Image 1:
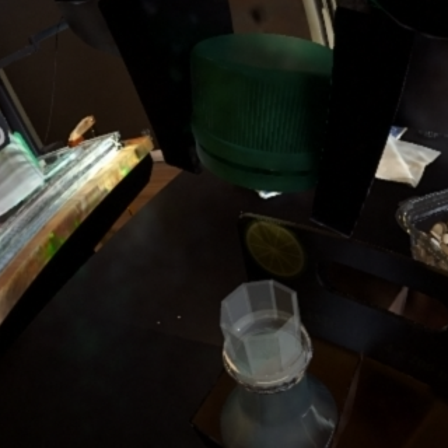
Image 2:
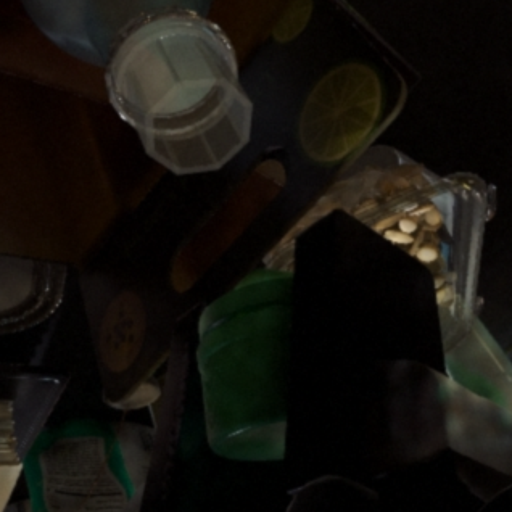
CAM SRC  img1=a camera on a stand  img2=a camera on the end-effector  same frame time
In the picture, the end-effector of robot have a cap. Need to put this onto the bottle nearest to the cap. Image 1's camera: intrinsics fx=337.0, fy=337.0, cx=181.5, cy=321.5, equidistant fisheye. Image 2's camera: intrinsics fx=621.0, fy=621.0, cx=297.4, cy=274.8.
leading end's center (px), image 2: [280, 315]
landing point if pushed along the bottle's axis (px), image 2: [205, 163]
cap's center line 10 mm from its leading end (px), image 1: [272, 100]
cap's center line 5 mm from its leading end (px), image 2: [285, 345]
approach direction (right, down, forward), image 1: [0.30, 0.64, 0.71]
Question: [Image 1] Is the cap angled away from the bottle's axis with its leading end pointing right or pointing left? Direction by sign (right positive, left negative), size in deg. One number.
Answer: -13
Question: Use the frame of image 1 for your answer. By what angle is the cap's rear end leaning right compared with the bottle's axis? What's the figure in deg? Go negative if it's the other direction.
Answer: 13
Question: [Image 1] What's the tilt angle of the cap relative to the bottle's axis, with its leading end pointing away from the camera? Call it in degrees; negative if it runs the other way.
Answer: 12
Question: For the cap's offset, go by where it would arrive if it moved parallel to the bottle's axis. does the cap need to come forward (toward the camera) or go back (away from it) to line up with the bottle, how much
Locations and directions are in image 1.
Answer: forward, 1 mm
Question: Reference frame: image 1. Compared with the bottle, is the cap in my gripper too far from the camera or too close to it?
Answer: It's too far from the camera.
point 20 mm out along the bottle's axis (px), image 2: [235, 199]
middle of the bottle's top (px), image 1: [259, 308]
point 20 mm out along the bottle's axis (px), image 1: [245, 243]
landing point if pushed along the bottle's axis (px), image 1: [290, 300]
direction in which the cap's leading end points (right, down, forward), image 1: [0.08, 0.48, 0.87]
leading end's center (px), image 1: [267, 150]
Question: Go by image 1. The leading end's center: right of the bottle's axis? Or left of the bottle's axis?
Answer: right
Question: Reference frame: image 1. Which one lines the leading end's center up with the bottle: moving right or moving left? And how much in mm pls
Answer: left, 8 mm
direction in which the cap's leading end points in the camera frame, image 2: [-0.15, -0.87, 0.47]
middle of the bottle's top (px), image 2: [199, 128]
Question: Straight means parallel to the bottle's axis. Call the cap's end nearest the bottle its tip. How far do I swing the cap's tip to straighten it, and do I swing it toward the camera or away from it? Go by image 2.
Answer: 8°, away from the camera
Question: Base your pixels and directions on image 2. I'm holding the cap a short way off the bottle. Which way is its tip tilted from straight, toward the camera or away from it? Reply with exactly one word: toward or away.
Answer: toward
